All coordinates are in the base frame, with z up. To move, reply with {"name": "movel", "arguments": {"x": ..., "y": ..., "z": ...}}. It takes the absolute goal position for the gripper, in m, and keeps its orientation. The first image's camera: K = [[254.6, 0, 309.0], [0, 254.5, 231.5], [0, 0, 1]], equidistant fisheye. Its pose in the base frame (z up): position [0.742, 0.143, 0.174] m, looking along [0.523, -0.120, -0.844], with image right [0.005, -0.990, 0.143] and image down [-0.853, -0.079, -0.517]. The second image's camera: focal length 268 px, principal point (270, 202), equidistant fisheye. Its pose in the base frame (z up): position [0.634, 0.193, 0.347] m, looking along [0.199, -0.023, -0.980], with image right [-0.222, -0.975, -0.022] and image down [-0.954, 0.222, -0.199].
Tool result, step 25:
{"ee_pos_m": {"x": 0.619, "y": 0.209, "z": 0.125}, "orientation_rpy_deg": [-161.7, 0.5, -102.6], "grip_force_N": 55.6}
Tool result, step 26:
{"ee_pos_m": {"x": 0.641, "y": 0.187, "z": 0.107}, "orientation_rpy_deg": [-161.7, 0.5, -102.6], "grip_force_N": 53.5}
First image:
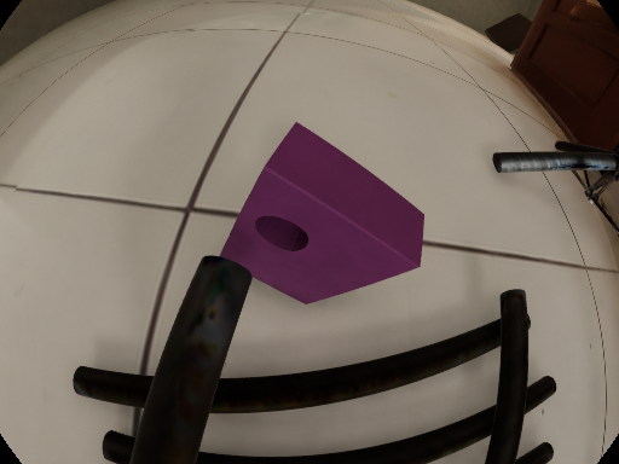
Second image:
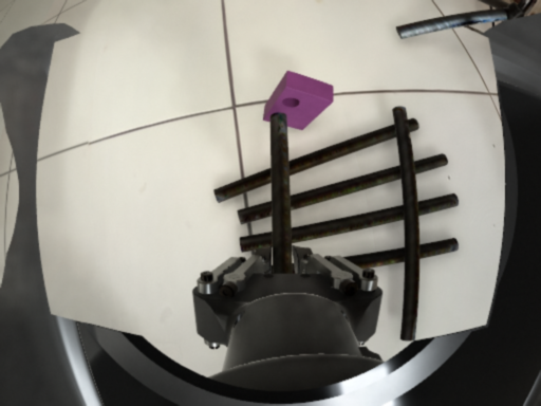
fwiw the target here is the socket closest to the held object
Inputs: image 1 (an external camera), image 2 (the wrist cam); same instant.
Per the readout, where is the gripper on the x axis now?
0.641
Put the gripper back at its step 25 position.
{"name": "movel", "arguments": {"x": 0.619, "y": 0.209, "z": 0.125}}
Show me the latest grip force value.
53.5 N
